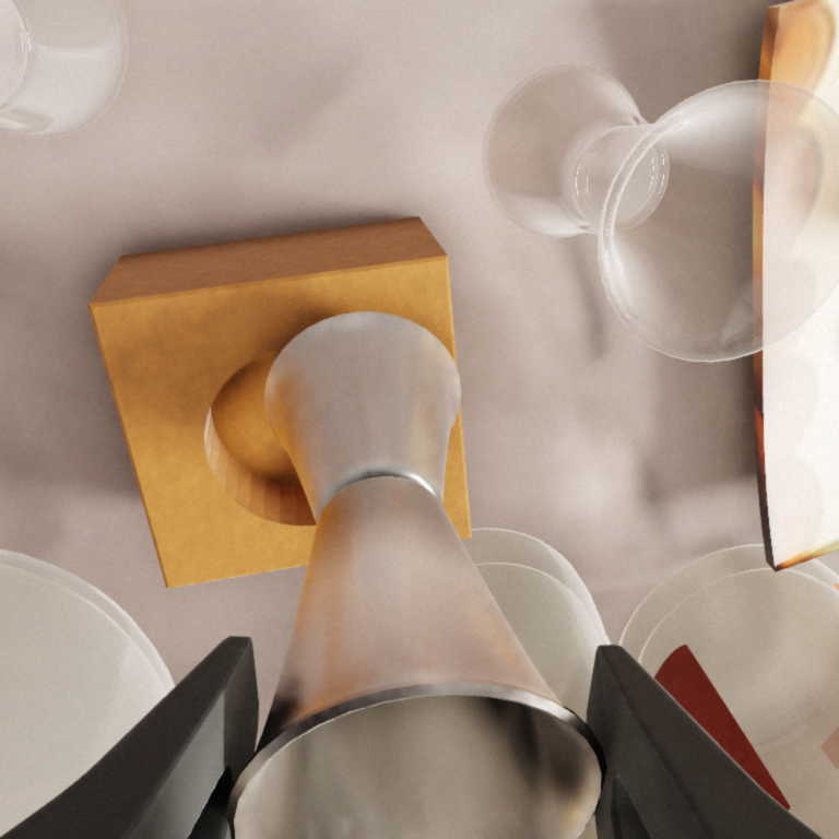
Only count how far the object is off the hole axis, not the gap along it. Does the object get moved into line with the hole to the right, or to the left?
left
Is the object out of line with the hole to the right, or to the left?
right
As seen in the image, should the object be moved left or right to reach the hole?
Left
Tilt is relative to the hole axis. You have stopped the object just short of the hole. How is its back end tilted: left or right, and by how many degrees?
Left, 2°
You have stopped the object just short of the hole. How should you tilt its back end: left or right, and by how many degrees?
Right, 2°
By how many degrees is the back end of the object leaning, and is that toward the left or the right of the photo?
2°, toward the left.
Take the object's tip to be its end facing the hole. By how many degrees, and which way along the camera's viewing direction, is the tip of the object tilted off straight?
9° toward the camera
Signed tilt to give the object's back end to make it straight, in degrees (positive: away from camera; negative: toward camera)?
-9°
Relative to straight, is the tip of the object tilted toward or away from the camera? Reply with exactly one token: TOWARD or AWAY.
TOWARD
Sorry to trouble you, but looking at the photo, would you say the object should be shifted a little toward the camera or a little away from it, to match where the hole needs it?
away
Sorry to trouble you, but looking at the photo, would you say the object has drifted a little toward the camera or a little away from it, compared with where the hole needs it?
toward
